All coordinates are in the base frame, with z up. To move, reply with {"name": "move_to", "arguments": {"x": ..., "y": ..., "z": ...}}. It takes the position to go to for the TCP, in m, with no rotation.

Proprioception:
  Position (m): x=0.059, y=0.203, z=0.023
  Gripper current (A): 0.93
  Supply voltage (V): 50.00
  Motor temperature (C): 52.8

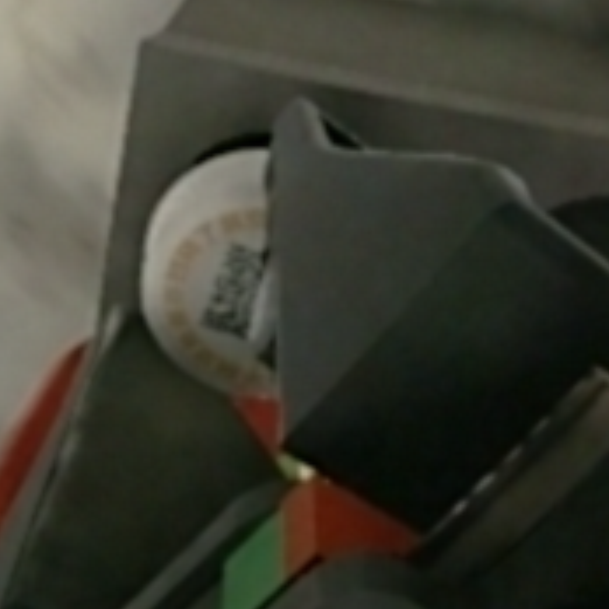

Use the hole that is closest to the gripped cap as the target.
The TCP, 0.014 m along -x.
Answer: {"name": "move_to", "arguments": {"x": 0.045, "y": 0.203, "z": 0.023}}
